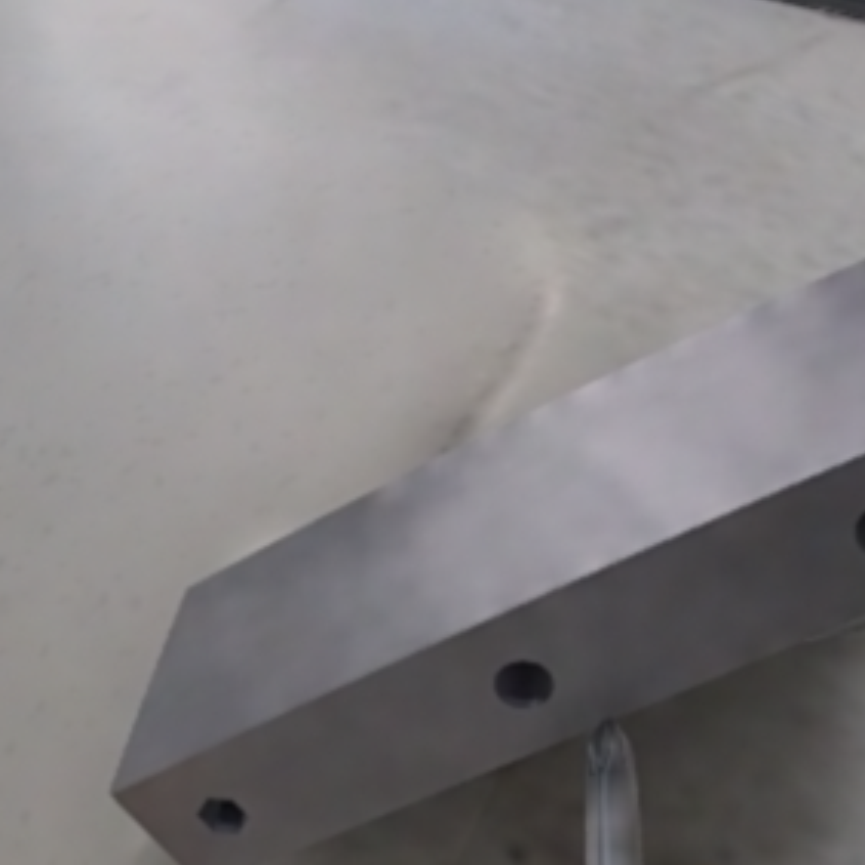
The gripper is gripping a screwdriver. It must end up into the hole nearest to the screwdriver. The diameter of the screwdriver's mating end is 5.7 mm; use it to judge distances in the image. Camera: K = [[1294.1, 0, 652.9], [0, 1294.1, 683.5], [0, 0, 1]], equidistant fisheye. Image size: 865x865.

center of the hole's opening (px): [523, 684]
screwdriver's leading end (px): [608, 719]
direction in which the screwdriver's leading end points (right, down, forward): [-0.05, -0.63, 0.78]
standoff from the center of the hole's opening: 0.5 mm
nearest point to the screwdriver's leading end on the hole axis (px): [523, 687]
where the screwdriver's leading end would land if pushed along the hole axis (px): [608, 716]
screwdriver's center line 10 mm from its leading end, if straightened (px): [611, 777]

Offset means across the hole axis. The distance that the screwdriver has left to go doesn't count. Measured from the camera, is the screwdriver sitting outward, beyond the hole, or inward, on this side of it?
Outward

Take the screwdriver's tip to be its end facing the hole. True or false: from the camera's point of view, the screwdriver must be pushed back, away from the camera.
False

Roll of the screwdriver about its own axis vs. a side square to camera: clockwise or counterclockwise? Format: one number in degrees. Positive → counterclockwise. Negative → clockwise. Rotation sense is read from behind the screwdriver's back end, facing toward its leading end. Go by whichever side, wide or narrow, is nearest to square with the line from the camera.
26
